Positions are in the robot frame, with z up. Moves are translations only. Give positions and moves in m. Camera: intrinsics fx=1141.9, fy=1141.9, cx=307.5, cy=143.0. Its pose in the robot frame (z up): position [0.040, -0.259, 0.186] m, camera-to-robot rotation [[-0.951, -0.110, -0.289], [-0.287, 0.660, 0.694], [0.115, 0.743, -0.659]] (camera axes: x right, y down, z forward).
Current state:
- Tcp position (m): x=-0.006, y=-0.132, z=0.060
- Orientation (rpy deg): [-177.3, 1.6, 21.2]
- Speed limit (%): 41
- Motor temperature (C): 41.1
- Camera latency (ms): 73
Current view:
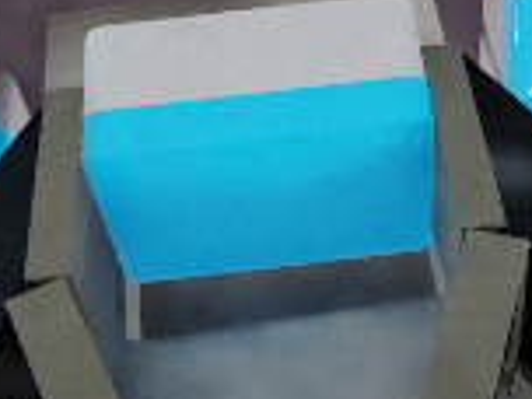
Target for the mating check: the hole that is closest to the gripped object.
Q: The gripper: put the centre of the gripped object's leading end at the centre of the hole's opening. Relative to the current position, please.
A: x=-0.001, y=0.002, z=0.008

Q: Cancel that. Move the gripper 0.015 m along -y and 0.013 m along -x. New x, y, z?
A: x=-0.019, y=-0.147, z=0.060
